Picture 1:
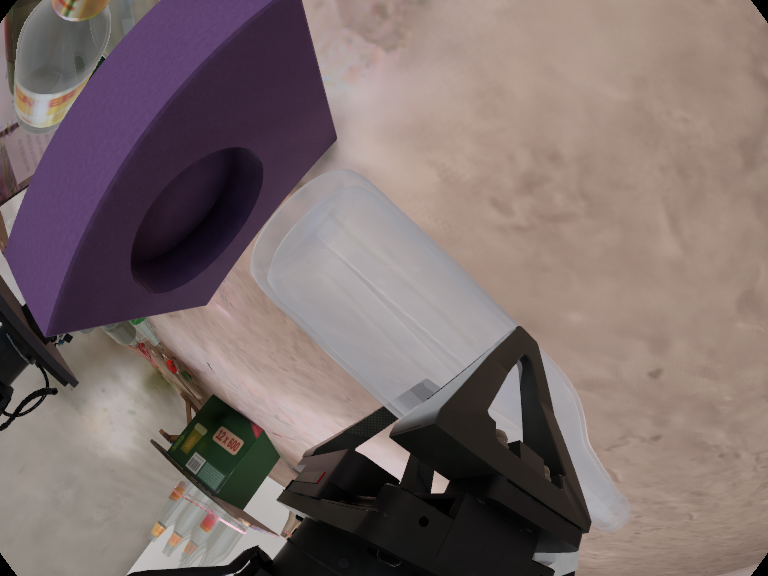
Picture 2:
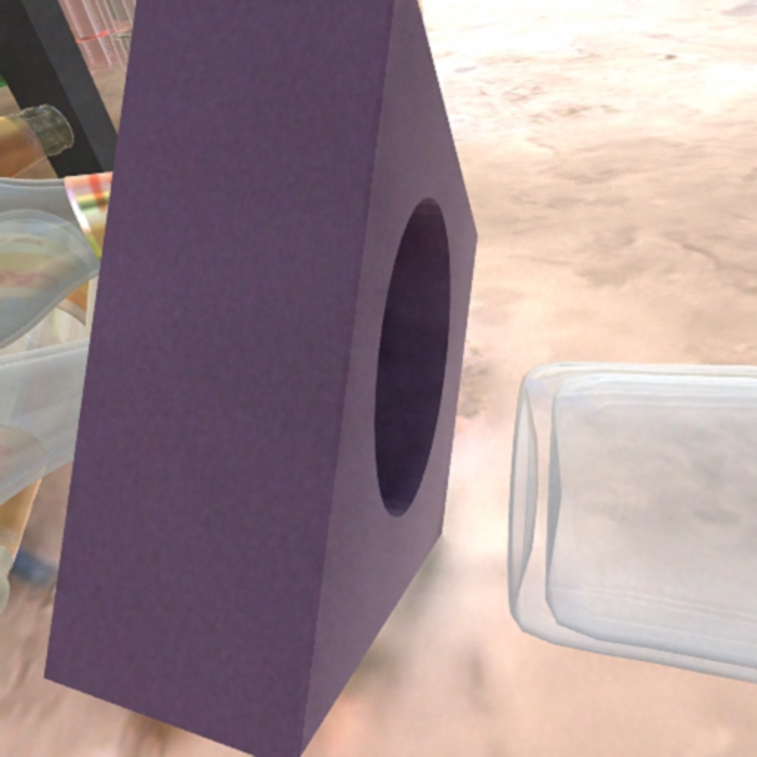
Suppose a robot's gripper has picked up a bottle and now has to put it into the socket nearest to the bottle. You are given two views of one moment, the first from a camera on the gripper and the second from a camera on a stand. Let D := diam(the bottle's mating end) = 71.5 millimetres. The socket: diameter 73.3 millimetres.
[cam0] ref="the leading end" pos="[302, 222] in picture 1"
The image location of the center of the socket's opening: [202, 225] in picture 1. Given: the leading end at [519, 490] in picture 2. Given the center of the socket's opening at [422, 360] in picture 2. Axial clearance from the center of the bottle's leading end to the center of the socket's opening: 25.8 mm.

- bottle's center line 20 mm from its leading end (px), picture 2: [599, 499]
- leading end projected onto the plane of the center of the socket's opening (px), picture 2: [427, 474]
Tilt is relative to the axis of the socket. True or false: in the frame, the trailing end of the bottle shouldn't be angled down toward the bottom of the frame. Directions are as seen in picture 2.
False
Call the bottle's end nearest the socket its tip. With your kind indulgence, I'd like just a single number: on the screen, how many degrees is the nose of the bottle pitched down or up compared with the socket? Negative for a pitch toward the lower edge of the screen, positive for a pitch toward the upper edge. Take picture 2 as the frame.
-4°
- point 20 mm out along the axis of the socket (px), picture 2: [508, 369]
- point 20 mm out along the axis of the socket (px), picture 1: [233, 254]
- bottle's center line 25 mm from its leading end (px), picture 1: [338, 257]
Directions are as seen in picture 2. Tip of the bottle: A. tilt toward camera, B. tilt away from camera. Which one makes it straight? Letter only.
A
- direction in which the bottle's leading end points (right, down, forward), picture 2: [-0.94, -0.03, 0.35]
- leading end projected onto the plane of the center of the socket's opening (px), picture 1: [264, 191]
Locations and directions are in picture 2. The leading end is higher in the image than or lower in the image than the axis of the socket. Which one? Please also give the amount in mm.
29 mm lower
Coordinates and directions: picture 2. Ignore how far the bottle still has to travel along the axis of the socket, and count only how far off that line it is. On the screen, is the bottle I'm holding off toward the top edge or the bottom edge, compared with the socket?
bottom
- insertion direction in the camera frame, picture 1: [-0.77, -0.63, -0.05]
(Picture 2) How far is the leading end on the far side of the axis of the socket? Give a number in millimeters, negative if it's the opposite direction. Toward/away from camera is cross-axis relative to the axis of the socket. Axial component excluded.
+28
